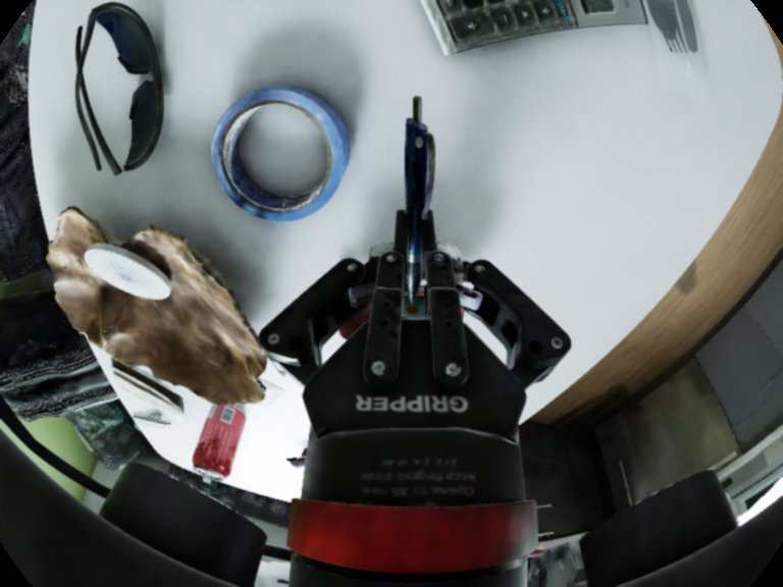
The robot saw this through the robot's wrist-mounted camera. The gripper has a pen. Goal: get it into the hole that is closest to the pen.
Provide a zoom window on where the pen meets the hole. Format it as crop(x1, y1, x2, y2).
crop(370, 230, 480, 340)
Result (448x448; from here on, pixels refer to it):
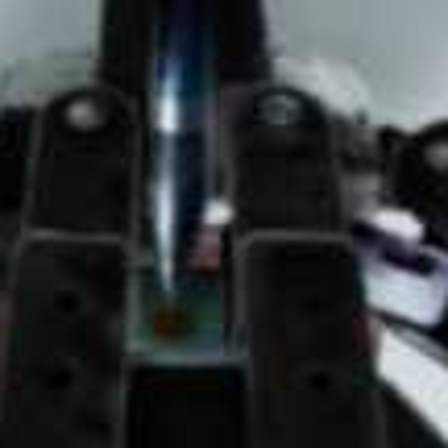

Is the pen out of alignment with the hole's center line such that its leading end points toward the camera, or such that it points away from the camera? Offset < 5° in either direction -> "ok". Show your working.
Leading end at x=171, y=304
50 mm back along its center line: x=179, y=83
If it were straight, that would be at x=183, y=57
The difference has a component of 23.5 px toward the camera
At about 3.54 px/mm, that's 23.5 / 3.54 = 6.6 mm
Its rear end leans asin(6.6 / 50) = 8° that way, so its leading end points away from the camera
=> away
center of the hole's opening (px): x=172, y=323
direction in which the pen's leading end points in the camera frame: [0.02, 0.67, 0.74]
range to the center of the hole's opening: 23.0 cm
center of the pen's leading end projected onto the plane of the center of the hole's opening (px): x=170, y=324
